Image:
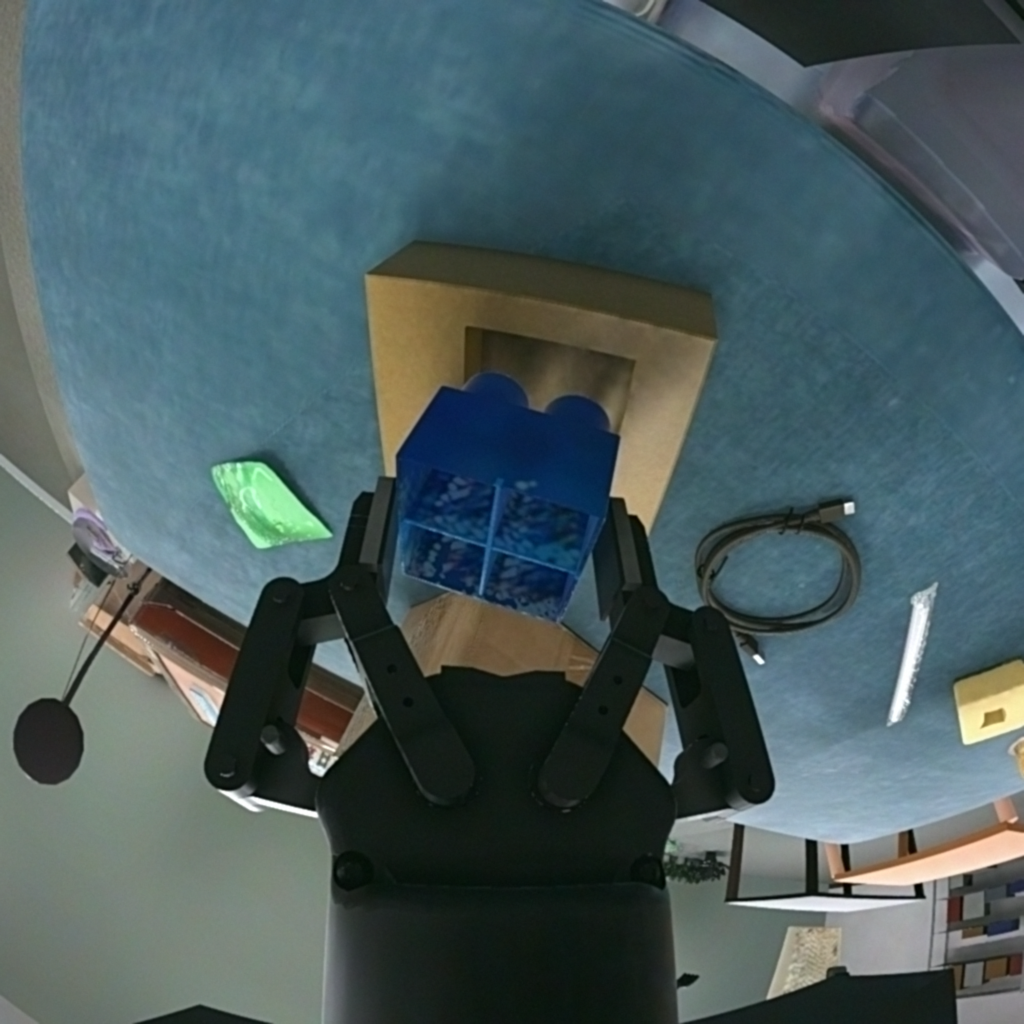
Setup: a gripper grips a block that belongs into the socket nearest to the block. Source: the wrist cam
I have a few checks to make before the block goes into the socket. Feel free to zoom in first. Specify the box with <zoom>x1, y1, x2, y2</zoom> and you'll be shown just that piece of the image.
<zoom>320, 260, 720, 660</zoom>
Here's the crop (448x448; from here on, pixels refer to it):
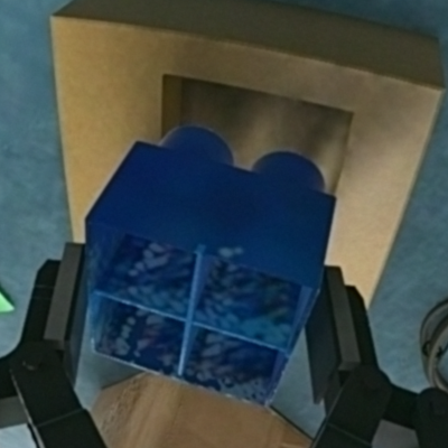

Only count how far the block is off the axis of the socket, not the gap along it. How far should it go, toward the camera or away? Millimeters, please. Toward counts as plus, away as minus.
+6.7 mm

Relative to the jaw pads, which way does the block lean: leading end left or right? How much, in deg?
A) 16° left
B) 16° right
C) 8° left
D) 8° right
B

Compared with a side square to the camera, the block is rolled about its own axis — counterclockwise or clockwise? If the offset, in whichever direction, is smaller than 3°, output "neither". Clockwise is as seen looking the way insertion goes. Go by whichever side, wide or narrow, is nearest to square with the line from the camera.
Counterclockwise

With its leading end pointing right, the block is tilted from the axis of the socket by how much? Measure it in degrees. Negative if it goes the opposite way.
-1

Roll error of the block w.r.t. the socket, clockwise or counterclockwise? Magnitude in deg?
4° clockwise
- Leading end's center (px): [235, 201]
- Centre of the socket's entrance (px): [247, 171]
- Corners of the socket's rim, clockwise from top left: [162, 72], [356, 112], [318, 257], [160, 219]
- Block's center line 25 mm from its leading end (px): [217, 247]
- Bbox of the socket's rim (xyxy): [160, 72, 356, 257]
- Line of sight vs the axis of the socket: 37°
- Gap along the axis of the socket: 10.5 mm
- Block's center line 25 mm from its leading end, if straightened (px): [217, 246]
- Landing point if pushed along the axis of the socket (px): [242, 184]
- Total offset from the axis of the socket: 6.7 mm
